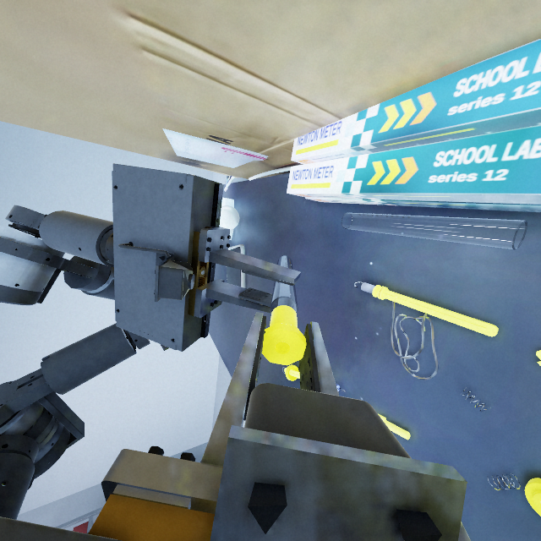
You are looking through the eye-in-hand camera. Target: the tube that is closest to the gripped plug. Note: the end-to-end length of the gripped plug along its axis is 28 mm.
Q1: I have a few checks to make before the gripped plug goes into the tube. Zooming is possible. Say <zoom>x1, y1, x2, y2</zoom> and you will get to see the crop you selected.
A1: <zoom>240, 270, 340, 370</zoom>
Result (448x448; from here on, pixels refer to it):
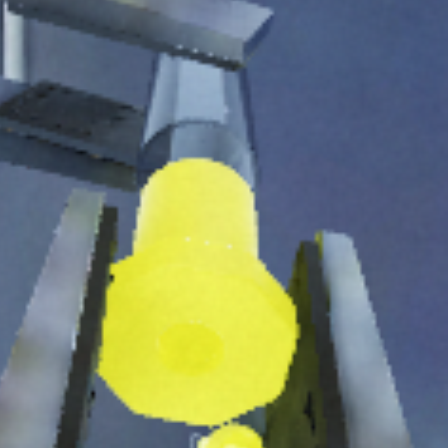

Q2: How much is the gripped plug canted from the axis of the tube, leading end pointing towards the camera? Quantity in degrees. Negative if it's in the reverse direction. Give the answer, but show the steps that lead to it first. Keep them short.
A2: Leading end at (197, 205)
20 mm back along its center line: (192, 300)
If it were straight, that would be at (196, 279)
The difference has a component of 22.7 px away from the camera
At about 7.23 px/mm, that's 22.7 / 7.23 = 3.1 mm
Its back end leans asin(3.1 / 20) = 9° that way, so its leading end points towards the camera
Answer: 9

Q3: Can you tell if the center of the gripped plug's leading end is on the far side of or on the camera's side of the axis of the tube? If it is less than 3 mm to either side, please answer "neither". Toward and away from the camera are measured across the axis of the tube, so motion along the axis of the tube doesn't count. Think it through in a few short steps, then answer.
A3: Leading end at (197, 205), tube at (197, 177)
Gap along the axis ≈ 9.3 mm
Pushed straight in, it lands at (197, 177)
Its miss has a component of 0.1 px towards the camera
Scale that way ≈ 6.08 px/mm
Offset = 0.1 / 6.08 = 0.0 mm
Answer: neither
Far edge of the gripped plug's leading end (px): (196, 251)
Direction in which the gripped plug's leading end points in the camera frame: [0.08, -0.40, 0.91]
